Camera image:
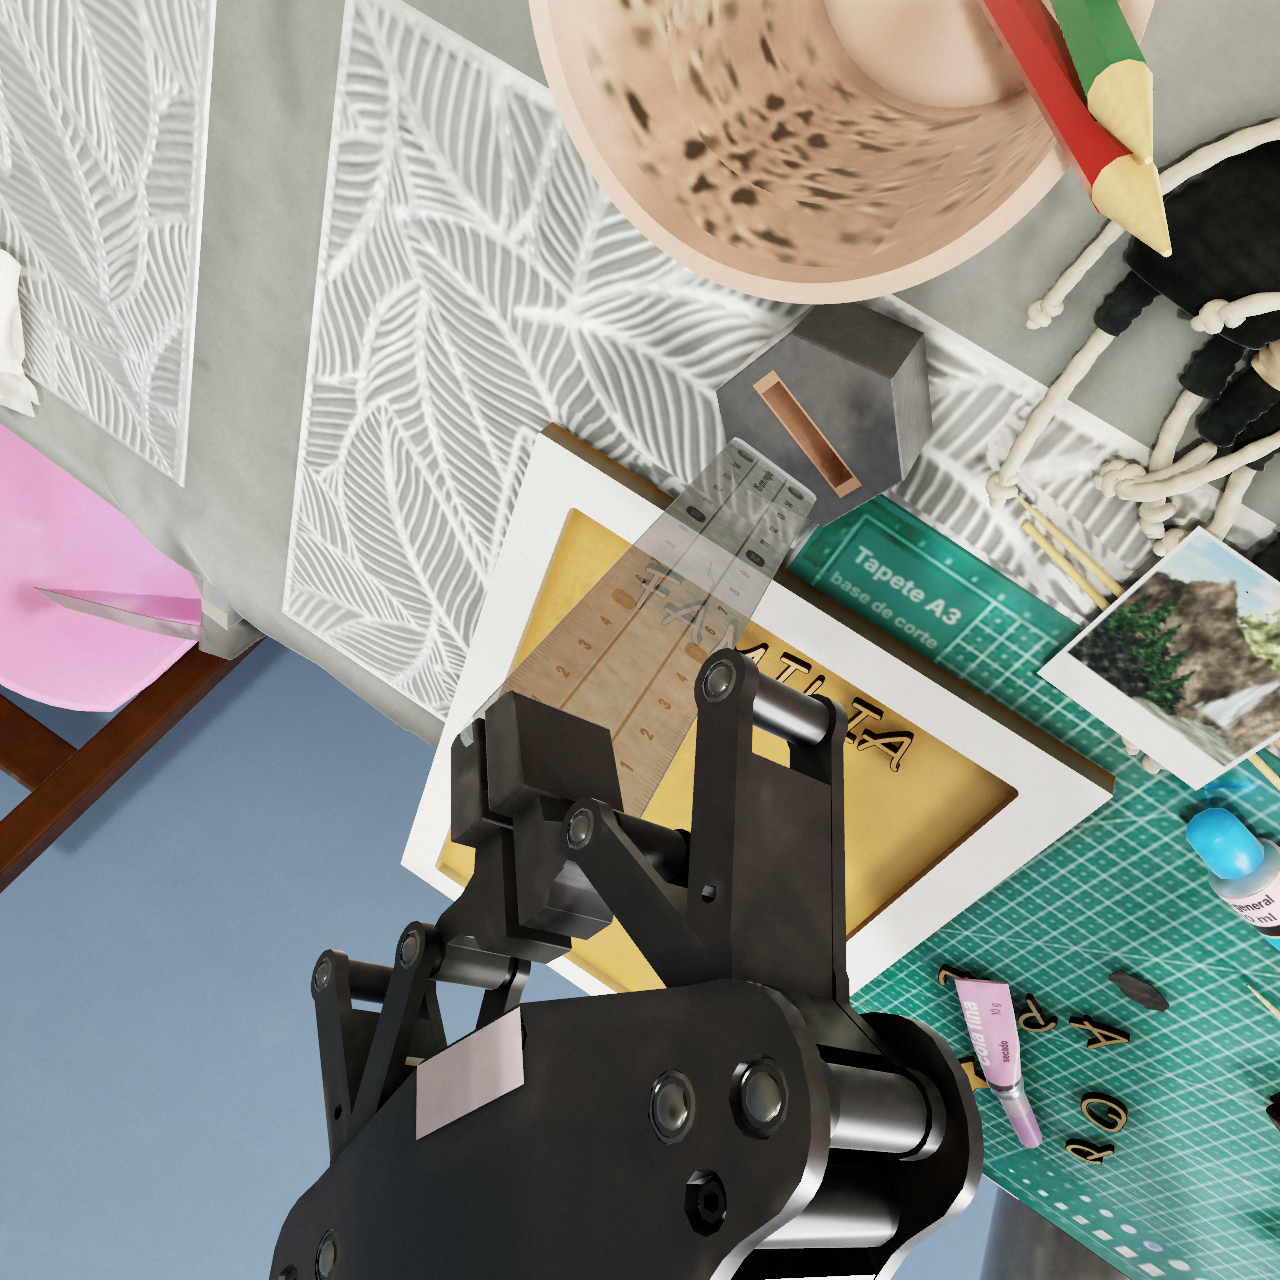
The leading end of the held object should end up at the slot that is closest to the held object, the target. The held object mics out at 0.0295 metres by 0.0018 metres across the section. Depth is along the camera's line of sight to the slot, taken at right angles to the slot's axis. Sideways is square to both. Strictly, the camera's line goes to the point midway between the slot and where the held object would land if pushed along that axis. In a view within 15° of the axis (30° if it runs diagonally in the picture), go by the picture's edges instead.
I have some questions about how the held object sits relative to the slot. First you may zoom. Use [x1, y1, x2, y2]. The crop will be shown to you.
[490, 270, 970, 750]
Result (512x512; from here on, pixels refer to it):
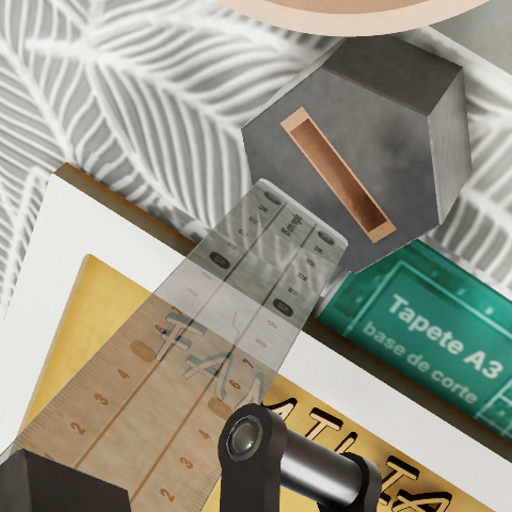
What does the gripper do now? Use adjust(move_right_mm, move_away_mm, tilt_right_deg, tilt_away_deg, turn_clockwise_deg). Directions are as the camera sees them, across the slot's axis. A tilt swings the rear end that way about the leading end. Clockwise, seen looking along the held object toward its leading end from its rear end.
adjust(1.6, -11.9, -1, 13, 17)
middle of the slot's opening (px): (338, 176)
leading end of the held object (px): (304, 211)
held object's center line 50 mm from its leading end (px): (259, 273)
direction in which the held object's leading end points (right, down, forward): [0.32, -0.43, 0.84]
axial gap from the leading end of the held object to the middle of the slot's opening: 5 mm
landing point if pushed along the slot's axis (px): (310, 203)
